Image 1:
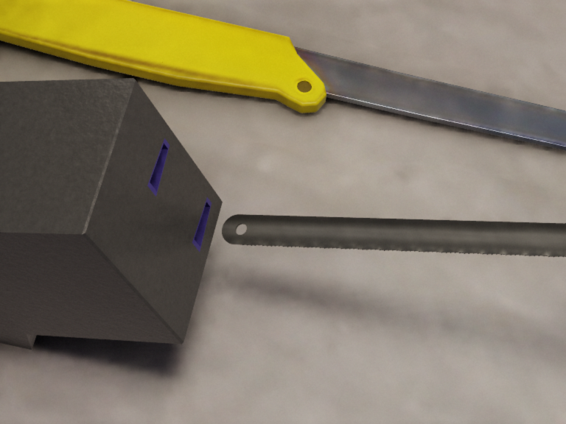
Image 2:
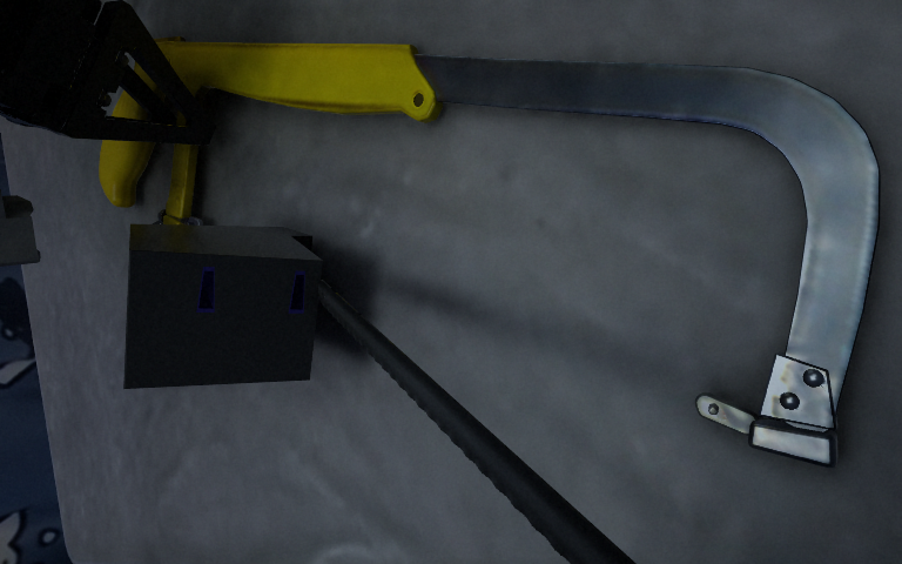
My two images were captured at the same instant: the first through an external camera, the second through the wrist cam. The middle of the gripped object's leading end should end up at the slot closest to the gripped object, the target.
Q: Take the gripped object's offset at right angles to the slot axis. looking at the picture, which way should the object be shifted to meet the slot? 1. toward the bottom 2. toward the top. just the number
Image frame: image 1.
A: 2
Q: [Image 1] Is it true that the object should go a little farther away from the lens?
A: No
